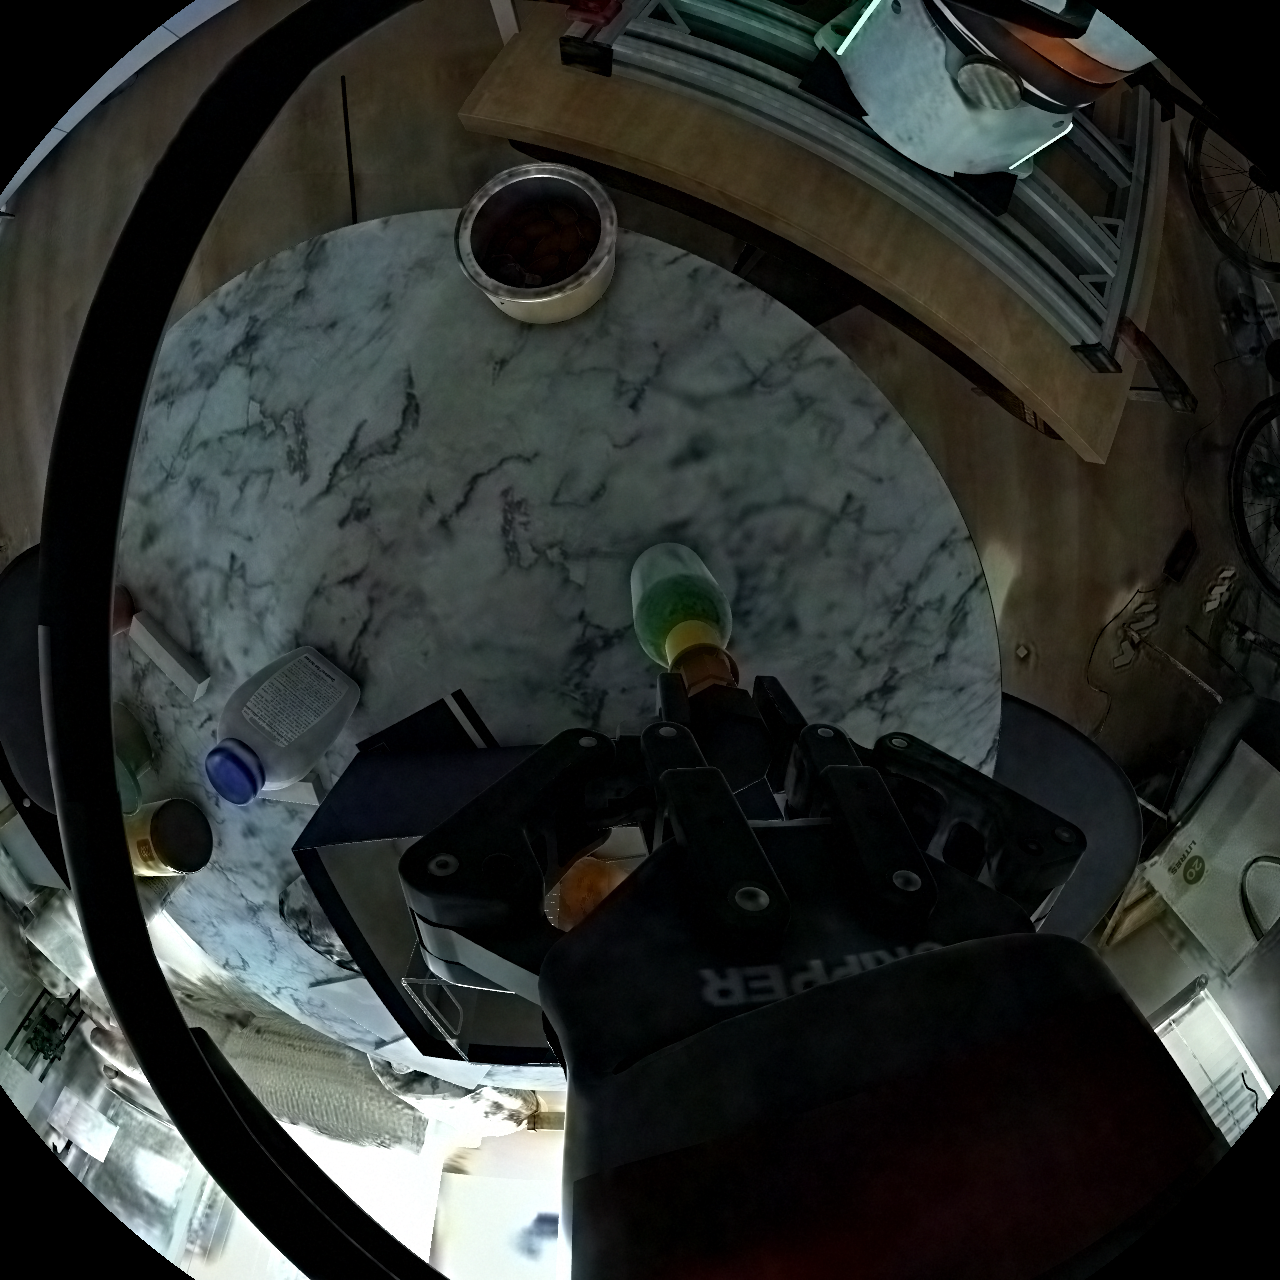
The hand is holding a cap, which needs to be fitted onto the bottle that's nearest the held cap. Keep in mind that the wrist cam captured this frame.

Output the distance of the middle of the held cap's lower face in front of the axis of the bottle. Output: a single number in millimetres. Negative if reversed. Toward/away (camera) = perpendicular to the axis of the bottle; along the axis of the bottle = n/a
4

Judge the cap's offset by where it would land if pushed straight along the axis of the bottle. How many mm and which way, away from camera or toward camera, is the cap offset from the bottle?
4 mm toward the camera.

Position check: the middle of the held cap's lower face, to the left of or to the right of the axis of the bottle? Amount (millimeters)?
0 mm
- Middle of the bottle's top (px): (712, 703)
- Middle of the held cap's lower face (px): (717, 720)
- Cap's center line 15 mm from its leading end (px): (726, 745)
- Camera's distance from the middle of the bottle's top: 18.5 cm
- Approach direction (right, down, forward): [-0.04, -0.35, 0.94]
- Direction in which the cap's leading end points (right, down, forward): [-0.04, -0.34, 0.94]
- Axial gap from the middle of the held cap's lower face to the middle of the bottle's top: 19 mm
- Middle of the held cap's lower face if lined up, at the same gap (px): (721, 731)
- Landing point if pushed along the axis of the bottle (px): (708, 693)
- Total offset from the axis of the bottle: 4 mm
